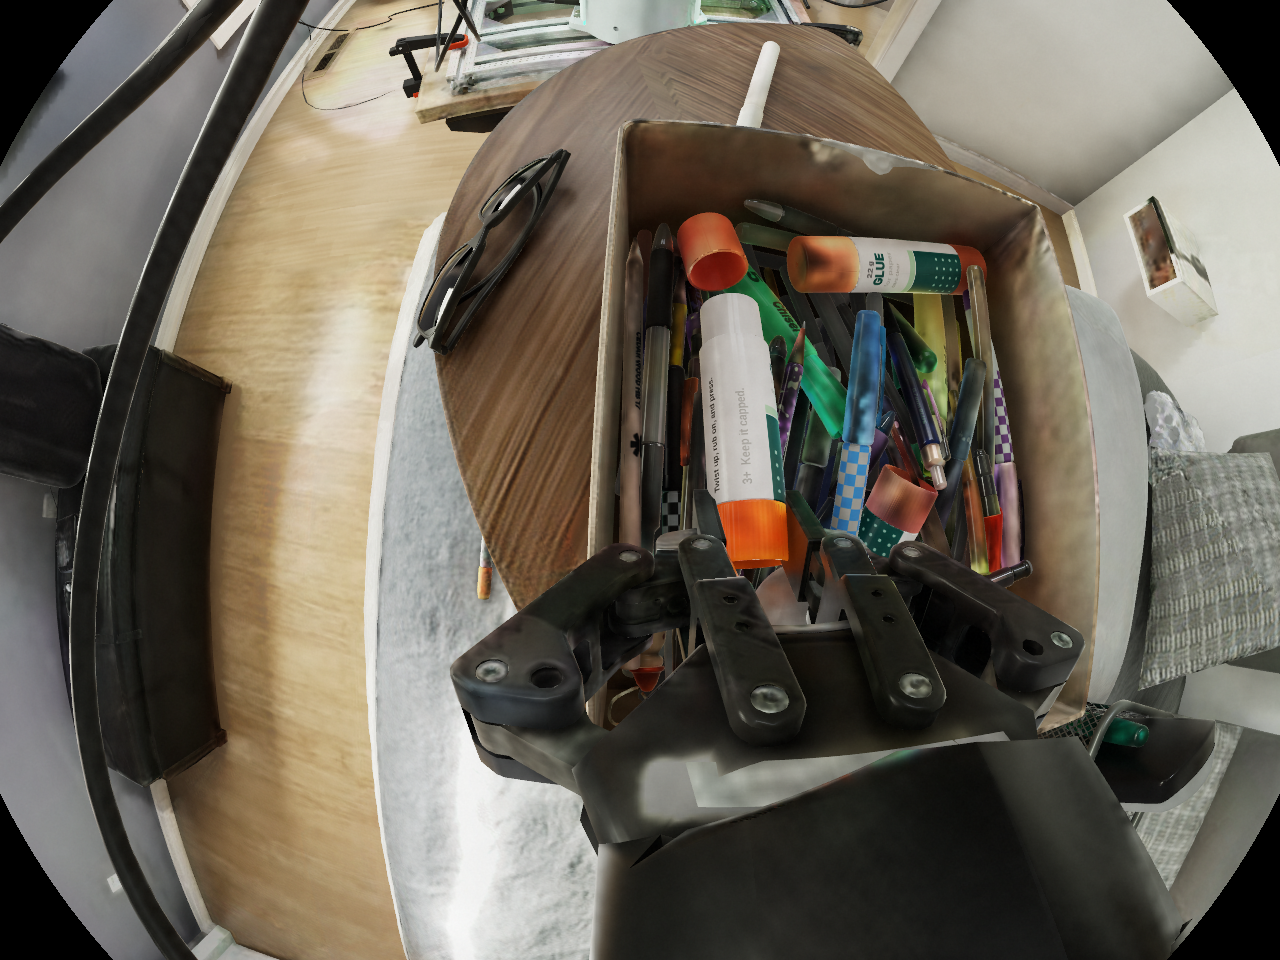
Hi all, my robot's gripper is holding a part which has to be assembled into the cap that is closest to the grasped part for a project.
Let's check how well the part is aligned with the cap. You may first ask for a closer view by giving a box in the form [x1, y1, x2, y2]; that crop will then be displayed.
[570, 170, 880, 480]
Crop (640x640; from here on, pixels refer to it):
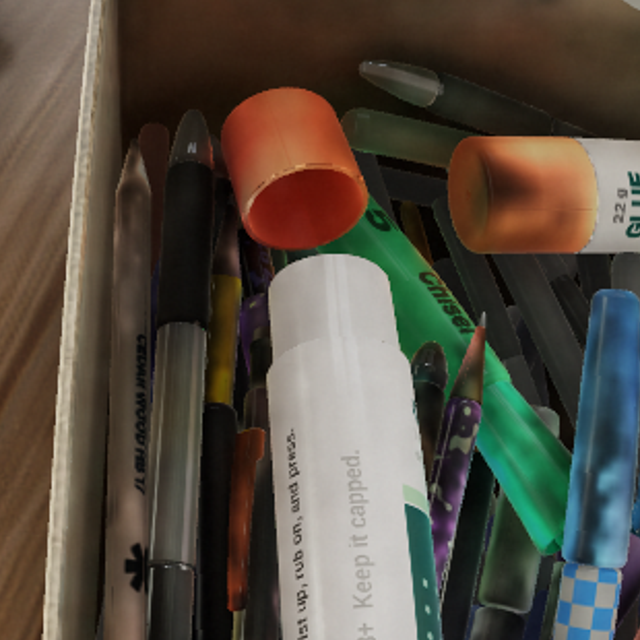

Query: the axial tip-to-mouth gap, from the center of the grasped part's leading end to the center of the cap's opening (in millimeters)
21.6

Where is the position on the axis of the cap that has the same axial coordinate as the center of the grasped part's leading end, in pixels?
(333, 290)

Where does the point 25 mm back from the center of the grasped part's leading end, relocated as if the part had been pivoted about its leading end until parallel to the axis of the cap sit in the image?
(362, 398)

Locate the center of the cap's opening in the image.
(306, 209)

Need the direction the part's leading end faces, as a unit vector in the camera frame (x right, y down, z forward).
[-0.01, -0.96, 0.29]

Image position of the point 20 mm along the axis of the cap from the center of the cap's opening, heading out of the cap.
(331, 283)

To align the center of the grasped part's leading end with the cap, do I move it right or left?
right

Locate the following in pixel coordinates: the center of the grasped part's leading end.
(329, 291)

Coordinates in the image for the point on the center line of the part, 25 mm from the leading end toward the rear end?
(341, 402)

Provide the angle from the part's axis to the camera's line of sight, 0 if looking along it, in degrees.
54

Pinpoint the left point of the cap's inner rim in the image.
(249, 227)

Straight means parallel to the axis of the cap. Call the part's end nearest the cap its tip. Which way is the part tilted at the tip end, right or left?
Right

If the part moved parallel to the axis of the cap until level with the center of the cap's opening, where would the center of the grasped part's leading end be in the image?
(302, 210)
